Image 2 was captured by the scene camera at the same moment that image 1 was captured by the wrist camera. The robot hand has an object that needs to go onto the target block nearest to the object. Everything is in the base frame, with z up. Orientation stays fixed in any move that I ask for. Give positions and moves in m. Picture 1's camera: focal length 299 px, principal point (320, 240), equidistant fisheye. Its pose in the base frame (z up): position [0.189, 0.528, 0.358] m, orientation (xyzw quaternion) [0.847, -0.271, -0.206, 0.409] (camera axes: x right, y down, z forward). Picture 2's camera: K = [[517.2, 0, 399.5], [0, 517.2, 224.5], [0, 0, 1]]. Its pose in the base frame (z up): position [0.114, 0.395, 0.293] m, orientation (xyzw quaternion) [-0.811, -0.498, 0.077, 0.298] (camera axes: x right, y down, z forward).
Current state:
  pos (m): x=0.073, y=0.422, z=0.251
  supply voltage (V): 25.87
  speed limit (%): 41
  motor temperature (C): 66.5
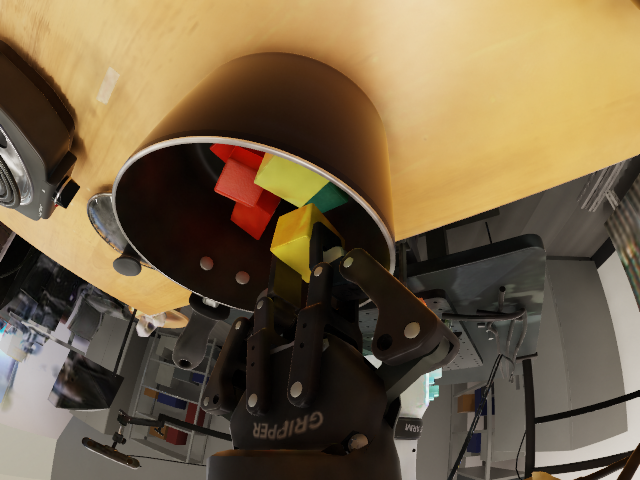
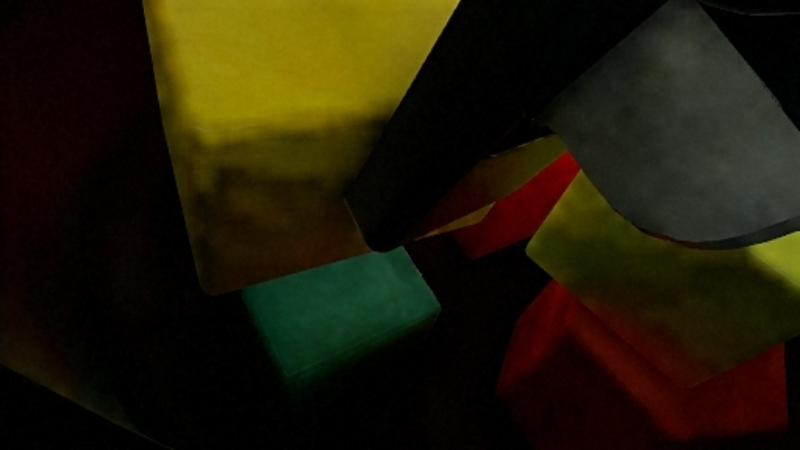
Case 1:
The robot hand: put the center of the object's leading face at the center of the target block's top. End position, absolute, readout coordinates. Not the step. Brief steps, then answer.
Now at x=0.073, y=0.422, z=0.251
Move by x=0.002, y=0.002, z=-0.027
x: 0.073 + 0.002 = 0.075
y: 0.422 + 0.002 = 0.424
z: 0.251 - 0.027 = 0.224
Answer: x=0.075, y=0.424, z=0.224
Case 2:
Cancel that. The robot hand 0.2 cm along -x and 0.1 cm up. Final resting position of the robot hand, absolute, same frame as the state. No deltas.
x=0.071, y=0.422, z=0.252
